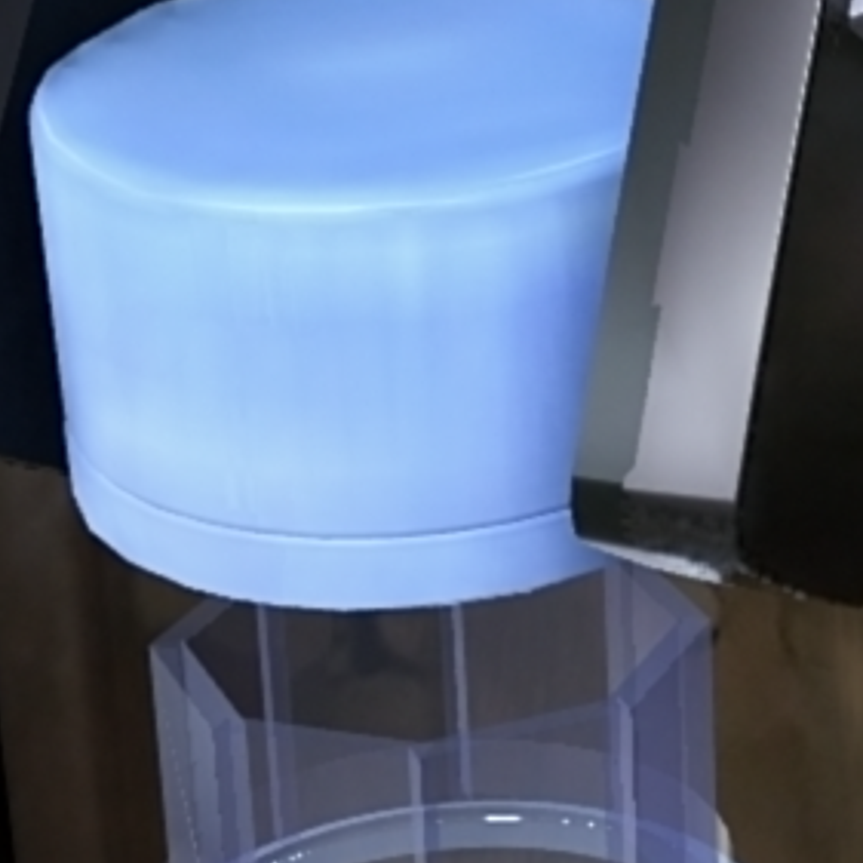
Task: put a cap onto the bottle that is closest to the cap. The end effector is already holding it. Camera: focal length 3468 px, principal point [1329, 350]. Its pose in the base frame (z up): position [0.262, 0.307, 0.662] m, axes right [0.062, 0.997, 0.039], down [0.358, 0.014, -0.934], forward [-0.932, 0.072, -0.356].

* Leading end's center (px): [423, 447]
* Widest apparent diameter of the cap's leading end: 683 px
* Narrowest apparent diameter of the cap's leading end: 300 px
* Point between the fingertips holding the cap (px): [348, 520]
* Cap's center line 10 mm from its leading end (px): [404, 246]
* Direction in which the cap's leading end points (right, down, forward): [-0.03, 0.90, 0.43]
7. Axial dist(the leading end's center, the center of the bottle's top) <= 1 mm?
No
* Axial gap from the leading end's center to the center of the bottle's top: 8.3 mm
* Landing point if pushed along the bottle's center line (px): [432, 612]
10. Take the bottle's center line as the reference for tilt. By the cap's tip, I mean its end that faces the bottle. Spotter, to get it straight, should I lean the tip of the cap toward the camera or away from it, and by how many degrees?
Toward the camera, 5°
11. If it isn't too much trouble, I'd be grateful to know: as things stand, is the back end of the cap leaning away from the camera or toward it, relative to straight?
Toward
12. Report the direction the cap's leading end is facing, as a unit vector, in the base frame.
[-0.08, 0.02, -1.00]
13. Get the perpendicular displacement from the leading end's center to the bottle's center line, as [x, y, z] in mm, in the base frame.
[2.1, 0.4, 0.0]
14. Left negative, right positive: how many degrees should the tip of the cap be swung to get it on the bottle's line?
-2°
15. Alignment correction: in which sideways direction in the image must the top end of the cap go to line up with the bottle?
Right
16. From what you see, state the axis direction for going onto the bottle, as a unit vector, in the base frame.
[0.00, 0.00, -1.00]
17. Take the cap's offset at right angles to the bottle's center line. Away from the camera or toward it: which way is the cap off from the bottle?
away
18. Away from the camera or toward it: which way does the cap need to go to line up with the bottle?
toward
